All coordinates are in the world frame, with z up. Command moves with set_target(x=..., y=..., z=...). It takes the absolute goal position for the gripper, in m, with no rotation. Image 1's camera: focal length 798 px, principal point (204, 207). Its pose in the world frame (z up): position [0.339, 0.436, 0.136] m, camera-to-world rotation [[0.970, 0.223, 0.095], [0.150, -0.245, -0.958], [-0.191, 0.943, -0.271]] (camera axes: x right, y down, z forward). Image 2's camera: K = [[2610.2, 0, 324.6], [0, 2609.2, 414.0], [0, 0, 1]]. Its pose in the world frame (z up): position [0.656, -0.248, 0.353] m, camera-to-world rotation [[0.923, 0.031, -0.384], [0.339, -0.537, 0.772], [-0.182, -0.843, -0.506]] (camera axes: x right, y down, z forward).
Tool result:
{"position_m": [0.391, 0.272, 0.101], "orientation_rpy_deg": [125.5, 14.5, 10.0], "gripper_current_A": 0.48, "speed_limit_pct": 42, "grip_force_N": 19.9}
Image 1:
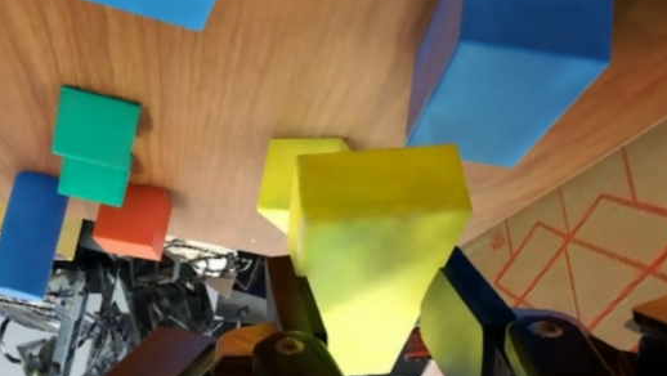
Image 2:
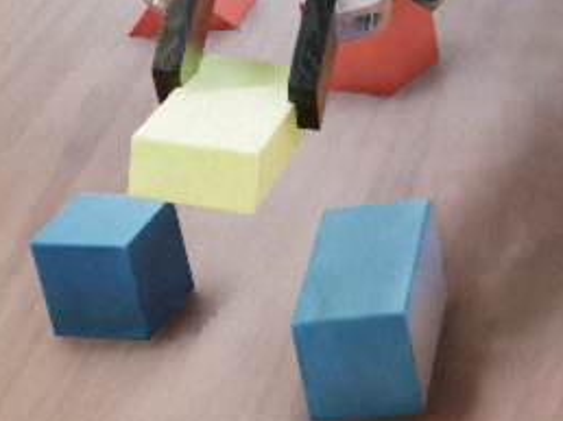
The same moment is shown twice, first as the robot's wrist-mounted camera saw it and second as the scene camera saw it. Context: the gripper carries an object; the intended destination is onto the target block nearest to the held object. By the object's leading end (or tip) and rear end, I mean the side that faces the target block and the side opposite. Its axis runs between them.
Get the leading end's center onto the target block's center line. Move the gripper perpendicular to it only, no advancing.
set_target(x=0.414, y=0.287, z=0.101)
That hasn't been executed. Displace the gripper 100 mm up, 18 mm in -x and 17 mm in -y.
set_target(x=0.373, y=0.255, z=0.201)
